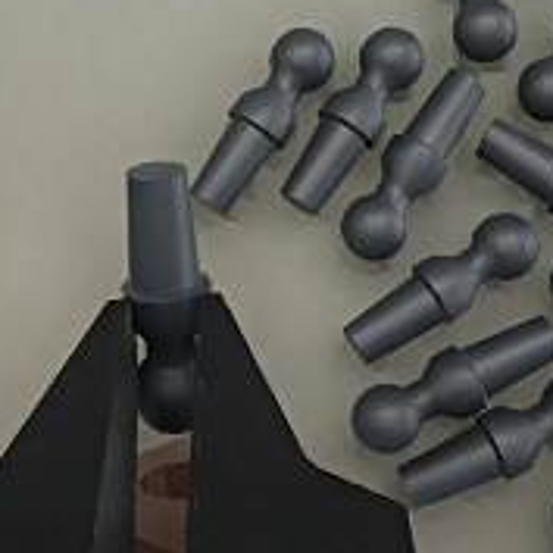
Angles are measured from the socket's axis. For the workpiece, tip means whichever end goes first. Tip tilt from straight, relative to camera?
11° away from the camera.
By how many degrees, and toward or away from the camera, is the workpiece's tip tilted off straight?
11 degrees, away from the camera.
